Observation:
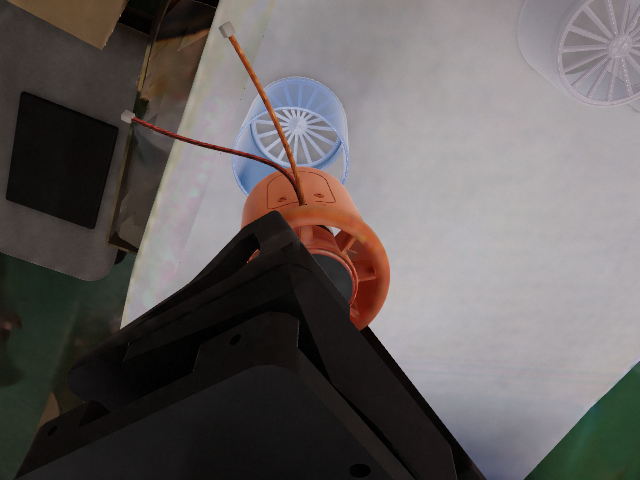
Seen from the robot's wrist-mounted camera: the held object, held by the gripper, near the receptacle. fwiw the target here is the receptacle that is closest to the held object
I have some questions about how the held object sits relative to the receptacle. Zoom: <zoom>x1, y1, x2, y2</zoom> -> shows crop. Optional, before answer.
<zoom>150, 100, 380, 330</zoom>
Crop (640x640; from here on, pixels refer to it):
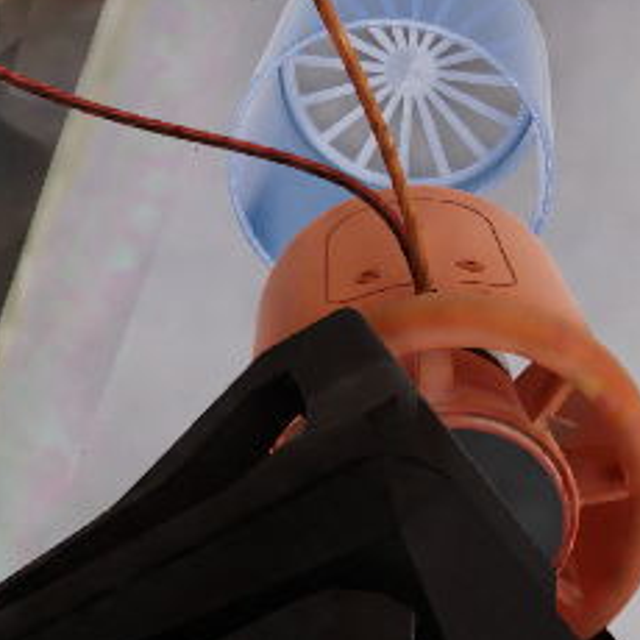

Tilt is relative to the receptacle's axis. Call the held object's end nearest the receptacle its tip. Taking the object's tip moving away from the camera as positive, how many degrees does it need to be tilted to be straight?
-5.7°

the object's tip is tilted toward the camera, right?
no

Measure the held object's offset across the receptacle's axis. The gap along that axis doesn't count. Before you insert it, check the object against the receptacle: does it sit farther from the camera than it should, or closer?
Farther

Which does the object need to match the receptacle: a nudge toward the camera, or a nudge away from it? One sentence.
It needs a nudge toward the camera.

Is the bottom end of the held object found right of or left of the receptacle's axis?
Right

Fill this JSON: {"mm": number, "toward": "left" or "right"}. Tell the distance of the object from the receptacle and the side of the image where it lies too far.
{"mm": 7.6, "toward": "right"}

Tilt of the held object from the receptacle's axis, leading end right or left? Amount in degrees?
Left, 7.3°

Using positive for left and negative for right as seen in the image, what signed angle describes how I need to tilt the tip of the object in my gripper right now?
-7.3°

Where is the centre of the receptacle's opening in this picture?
[390, 178]

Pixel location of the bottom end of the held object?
[414, 332]

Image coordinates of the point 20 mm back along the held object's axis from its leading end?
[424, 389]

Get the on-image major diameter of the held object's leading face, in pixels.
314 px

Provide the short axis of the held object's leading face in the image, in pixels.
283 px

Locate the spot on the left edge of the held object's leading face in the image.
[256, 316]

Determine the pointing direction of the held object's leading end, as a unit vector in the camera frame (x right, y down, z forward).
[-0.11, -0.45, 0.89]

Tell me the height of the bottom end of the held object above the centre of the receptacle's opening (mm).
30.6 mm

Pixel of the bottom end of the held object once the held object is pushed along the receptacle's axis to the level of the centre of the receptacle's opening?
[425, 246]
